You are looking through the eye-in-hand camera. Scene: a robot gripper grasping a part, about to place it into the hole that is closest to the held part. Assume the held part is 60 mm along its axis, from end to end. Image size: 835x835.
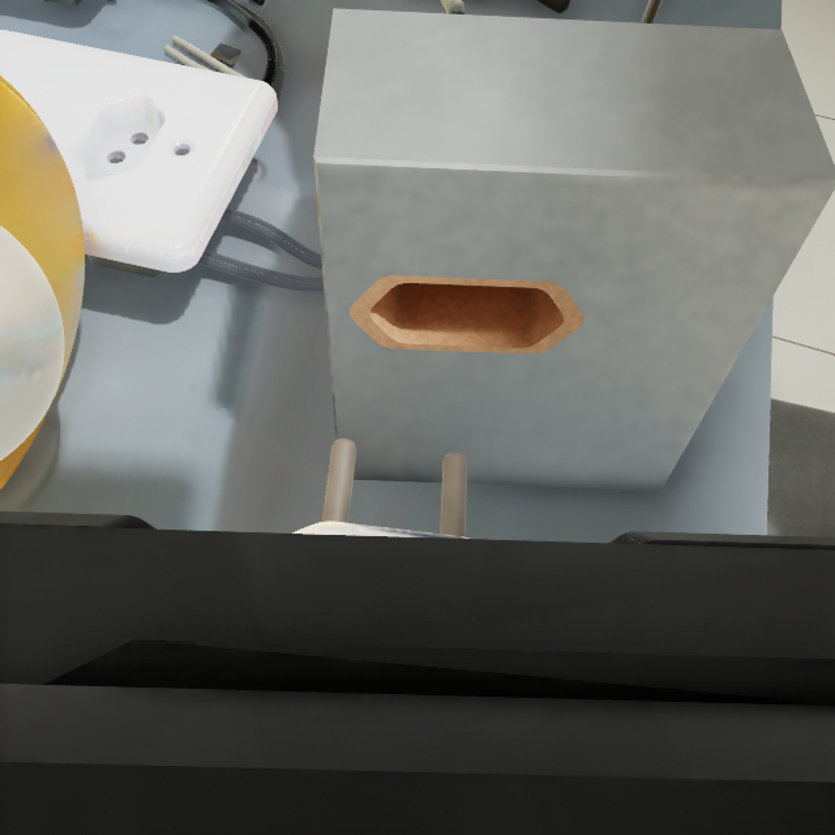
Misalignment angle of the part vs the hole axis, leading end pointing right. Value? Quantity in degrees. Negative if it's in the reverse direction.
2
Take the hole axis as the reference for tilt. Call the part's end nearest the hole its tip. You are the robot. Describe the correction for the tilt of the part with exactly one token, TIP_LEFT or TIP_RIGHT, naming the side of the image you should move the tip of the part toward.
TIP_LEFT
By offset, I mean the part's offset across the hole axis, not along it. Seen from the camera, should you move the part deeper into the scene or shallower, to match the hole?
Deeper
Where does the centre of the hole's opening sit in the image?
(467,317)
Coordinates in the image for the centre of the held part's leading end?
(400,448)
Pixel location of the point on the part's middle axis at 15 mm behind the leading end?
(394,525)
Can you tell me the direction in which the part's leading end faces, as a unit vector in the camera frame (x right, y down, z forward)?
[0.05, -0.83, 0.55]
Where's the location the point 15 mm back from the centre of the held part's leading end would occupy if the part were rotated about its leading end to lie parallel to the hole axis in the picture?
(397,524)
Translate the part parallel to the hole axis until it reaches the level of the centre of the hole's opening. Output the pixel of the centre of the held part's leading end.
(405,314)
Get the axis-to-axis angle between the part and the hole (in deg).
2°
